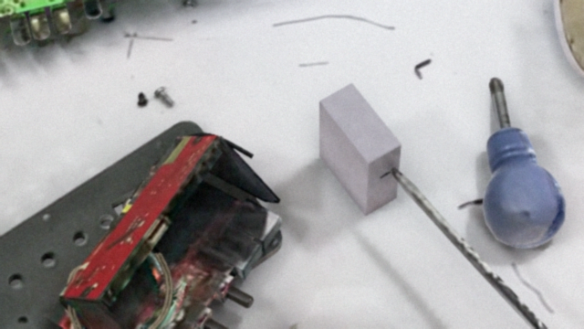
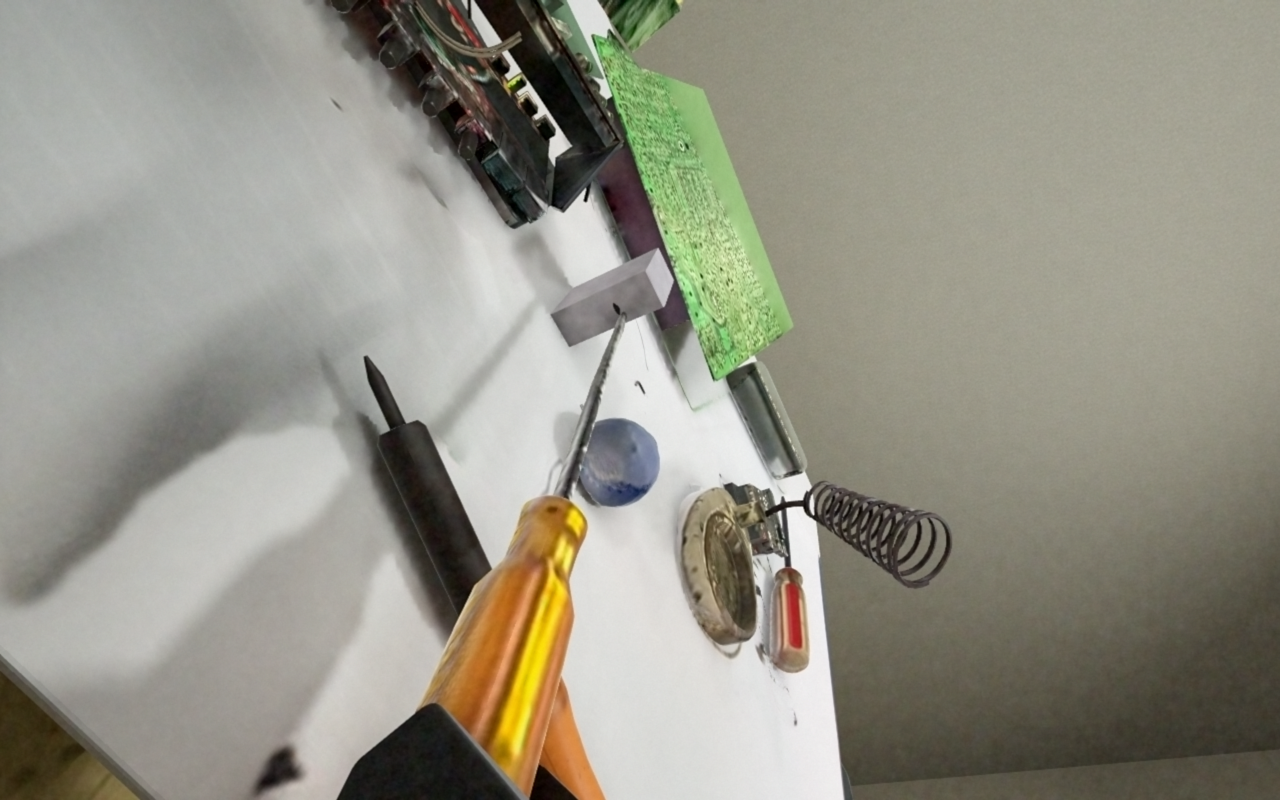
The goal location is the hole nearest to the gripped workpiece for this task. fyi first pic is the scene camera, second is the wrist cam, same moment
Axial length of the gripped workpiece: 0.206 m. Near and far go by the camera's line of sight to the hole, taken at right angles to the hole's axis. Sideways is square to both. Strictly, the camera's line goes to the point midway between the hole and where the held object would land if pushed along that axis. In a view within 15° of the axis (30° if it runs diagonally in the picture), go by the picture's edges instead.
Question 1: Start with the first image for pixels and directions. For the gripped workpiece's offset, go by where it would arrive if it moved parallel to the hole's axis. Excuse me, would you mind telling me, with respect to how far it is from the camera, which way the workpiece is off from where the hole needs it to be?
Too near the camera
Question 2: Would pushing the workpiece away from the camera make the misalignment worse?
No
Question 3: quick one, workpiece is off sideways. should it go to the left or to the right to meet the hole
to the left
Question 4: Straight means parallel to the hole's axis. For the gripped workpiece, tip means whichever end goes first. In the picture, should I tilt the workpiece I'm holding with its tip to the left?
No
